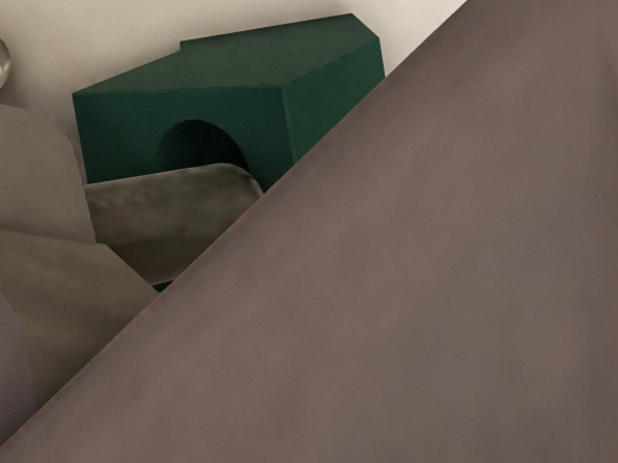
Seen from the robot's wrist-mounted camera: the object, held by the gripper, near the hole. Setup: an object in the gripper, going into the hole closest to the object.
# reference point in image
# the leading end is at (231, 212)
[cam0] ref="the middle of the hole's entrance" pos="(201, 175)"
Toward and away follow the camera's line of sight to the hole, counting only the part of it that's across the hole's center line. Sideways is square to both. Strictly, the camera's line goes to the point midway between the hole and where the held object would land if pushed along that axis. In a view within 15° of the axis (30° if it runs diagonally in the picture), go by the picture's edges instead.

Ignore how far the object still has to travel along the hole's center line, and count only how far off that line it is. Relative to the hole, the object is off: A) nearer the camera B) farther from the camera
A

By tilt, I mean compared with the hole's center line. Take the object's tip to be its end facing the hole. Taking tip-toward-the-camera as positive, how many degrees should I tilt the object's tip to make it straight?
-2 degrees

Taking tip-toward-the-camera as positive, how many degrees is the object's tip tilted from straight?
2 degrees

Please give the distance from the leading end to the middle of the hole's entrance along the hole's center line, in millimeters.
2.8 mm

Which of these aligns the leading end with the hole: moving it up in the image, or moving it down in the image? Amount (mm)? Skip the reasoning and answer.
Up, 6.9 mm

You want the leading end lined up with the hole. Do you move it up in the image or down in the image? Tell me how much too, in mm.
Up, 6.9 mm

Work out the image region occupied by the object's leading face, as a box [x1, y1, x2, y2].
[193, 162, 271, 263]

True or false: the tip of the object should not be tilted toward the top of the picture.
False

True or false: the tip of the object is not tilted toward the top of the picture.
True

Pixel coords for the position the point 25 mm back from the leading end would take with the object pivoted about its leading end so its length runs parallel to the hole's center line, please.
(133, 273)
